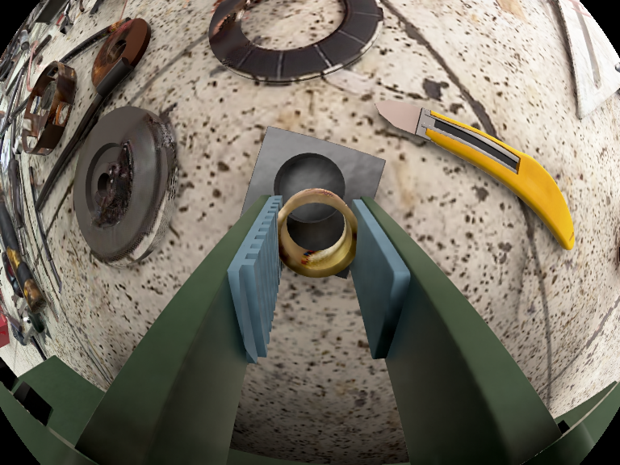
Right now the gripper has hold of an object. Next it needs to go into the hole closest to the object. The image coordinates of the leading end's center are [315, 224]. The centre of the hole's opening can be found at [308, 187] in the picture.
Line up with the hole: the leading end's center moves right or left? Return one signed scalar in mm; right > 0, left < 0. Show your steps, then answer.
Leading end at [315, 224], hole at [308, 187]
Gap along the axis ≈ 6.3 mm
Pushed straight in, it lands at [316, 222]
Its miss has a component of 7.8 px right
Scale that way ≈ 2.61 px/mm
Offset = 7.8 / 2.61 = 3.0 mm
=> -3.0
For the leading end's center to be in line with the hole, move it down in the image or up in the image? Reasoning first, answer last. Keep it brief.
Leading end at [315, 224], hole at [308, 187]
Gap along the axis ≈ 6.3 mm
Pushed straight in, it lands at [316, 222]
Its miss has a component of 34.8 px down in the image
Scale that way ≈ 2.62 px/mm
Offset = 34.8 / 2.62 = 13.3 mm
=> Up
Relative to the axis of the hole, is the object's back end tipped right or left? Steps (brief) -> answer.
Leading end at [315, 224]
10 mm back along its center line: [316, 231]
If it were straight, that would be at [313, 227]
The difference has a component of 2.7 px right
At about 3.14 px/mm, that's 2.7 / 3.14 = 0.9 mm
Its back end leans asin(0.9 / 10) = 5° that way, so its leading end points left
=> Right
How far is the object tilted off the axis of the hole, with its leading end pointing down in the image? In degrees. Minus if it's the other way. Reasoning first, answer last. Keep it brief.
Leading end at [315, 224]
10 mm back along its center line: [316, 231]
If it were straight, that would be at [313, 227]
The difference has a component of 4.2 px down in the image
At about 3.13 px/mm, that's 4.2 / 3.13 = 1.3 mm
Its back end leans asin(1.3 / 10) = 7° that way, so its leading end points up in the image
=> -7
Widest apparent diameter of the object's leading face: 72 px
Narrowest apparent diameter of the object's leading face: 69 px
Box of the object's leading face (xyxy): [279, 188, 351, 257]
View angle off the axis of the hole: 6 degrees
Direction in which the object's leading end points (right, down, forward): [0.01, -0.26, 0.97]
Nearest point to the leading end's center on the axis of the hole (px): [307, 186]
